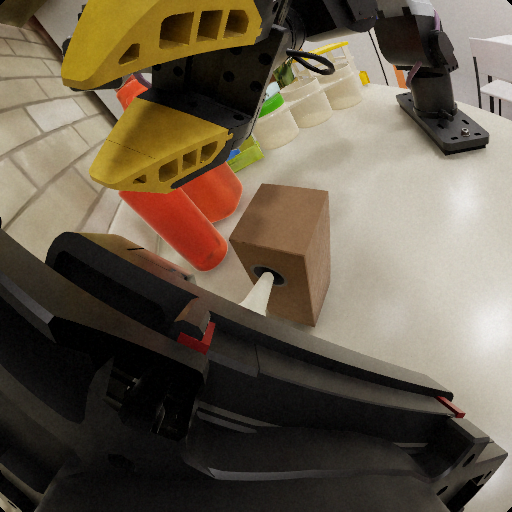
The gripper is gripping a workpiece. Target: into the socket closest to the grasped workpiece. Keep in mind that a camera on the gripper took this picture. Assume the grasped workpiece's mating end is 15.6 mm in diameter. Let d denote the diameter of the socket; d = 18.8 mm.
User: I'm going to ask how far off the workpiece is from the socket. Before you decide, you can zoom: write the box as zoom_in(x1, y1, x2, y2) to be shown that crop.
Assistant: zoom_in(230, 240, 330, 340)
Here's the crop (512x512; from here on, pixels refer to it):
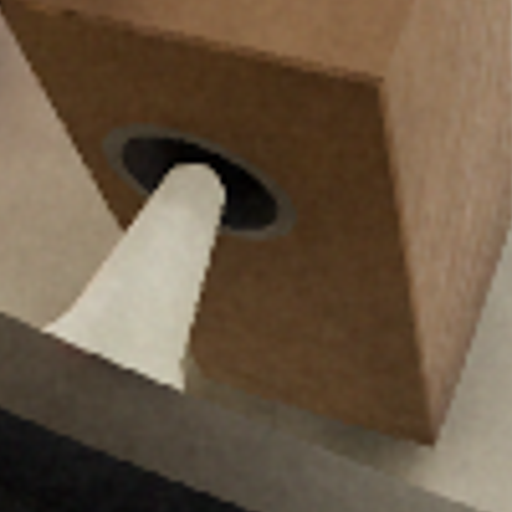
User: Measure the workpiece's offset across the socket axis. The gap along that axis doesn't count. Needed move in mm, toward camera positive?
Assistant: -5 mm
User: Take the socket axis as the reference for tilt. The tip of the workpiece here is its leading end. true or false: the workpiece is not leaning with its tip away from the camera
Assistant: false
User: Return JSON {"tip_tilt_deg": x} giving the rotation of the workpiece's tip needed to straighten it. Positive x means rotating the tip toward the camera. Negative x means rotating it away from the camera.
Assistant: {"tip_tilt_deg": 11.1}
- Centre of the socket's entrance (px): (198, 184)
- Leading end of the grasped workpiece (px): (202, 172)
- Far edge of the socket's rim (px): (185, 213)
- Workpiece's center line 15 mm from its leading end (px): (150, 284)
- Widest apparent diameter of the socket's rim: 171 px
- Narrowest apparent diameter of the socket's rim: 67 px
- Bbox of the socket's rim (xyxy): [120, 135, 278, 229]
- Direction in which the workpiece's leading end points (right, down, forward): [0.38, -0.70, 0.60]
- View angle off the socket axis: 66.9°
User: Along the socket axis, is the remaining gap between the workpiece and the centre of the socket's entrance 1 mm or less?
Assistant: Yes
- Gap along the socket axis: 1 mm
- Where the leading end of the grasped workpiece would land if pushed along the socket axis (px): (204, 167)
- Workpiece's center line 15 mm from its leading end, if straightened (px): (146, 295)
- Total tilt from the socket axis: 11.1°
